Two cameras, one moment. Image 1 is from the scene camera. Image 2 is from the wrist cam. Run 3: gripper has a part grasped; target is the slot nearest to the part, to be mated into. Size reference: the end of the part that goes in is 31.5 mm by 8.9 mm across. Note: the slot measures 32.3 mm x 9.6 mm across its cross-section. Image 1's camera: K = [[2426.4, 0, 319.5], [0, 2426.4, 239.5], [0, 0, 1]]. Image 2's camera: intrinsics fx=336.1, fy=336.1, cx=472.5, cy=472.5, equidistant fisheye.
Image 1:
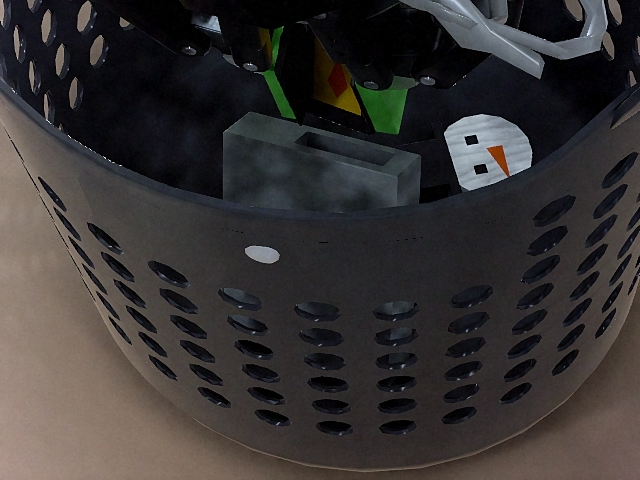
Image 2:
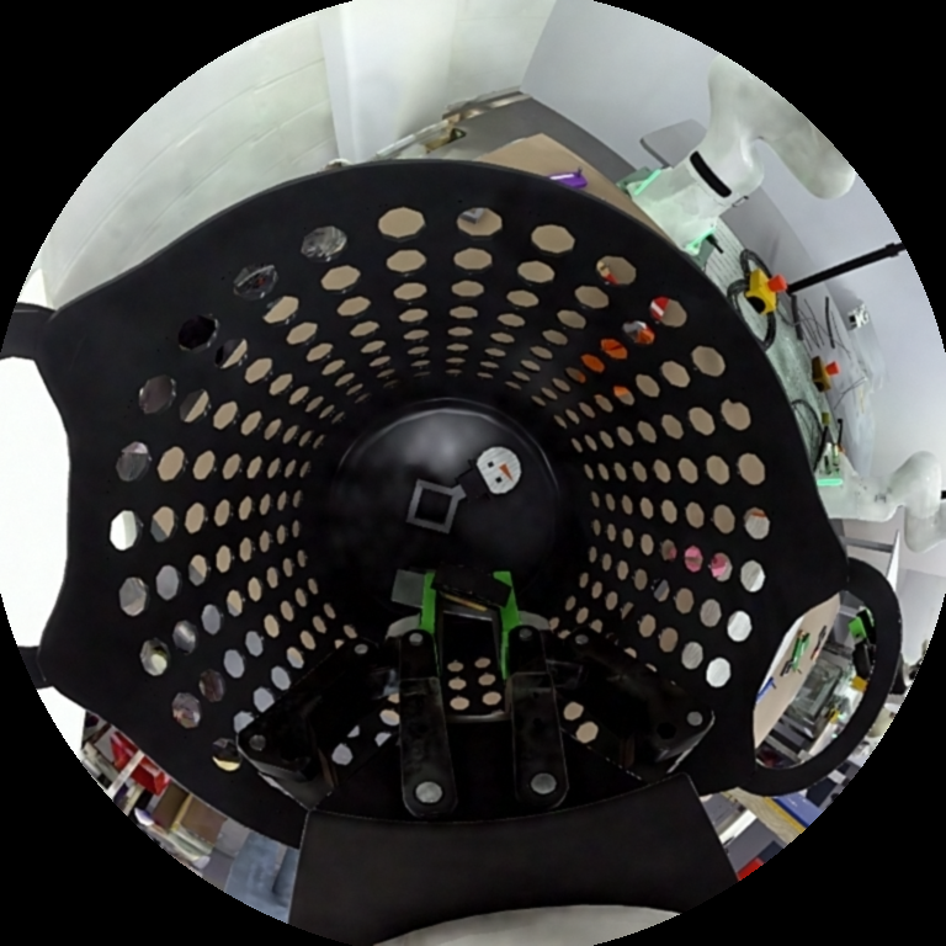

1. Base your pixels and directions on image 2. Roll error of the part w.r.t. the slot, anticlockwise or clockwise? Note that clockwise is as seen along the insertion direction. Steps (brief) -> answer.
Across its leading end, its midline runs from [442, 588] to [492, 605]
Matched to the slot, that would run from [441, 592] to [493, 601]
So it's rolled about 10° clockwise
So: Clockwise
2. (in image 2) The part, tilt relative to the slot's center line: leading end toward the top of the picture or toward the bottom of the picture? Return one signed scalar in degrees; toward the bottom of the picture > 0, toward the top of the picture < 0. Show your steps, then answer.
Leading end at [467, 597]
50 mm back along its center line: [472, 586]
If it were straight, that would be at [471, 587]
The difference has a component of 1.6 px toward the top of the picture
At about 2.79 px/mm, that's 1.6 / 2.79 = 0.6 mm
Its back end leans asin(0.6 / 50) = 1° that way, so its leading end points toward the bottom of the picture
So: 1
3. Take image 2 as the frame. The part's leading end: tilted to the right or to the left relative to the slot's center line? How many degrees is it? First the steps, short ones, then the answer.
Leading end at [467, 597]
50 mm back along its center line: [472, 586]
If it were straight, that would be at [471, 587]
The difference has a component of 1.3 px to the right
At about 2.86 px/mm, that's 1.3 / 2.86 = 0.5 mm
Its back end leans asin(0.5 / 50) = 1° that way, so its leading end points to the left
So: 1° left
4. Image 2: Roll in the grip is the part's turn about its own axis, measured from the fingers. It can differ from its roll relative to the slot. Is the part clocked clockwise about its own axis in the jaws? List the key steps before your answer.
Across its leading end, its midline runs from [442, 588] to [492, 605]
Square in the fingers, that would run from [440, 598] to [493, 596]
So it's rolled about 22° clockwise
So: Yes
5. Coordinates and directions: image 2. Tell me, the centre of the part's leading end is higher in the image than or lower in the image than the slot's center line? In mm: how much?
0.2 mm lower
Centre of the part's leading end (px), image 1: [343, 119]
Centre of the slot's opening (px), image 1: [344, 148]
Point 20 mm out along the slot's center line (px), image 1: [346, 92]
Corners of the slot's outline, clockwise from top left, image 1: [293, 142], [307, 131], [396, 154], [382, 166]
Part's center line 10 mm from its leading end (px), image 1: [344, 91]
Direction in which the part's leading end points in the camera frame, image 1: [-0.03, 0.87, 0.48]
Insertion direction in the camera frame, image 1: [-0.02, 0.87, 0.49]
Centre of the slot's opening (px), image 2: [467, 598]
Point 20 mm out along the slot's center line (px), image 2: [468, 595]
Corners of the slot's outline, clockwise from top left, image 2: [439, 584], [499, 594], [496, 611], [435, 601]
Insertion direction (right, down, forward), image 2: [-0.04, 0.43, 0.90]
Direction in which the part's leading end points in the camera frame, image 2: [-0.05, 0.44, 0.90]
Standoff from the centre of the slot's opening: 10.3 mm
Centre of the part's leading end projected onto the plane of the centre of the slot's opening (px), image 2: [466, 598]
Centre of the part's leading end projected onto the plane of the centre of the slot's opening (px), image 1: [342, 148]
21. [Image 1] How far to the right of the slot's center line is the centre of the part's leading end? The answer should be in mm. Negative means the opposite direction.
-0.6
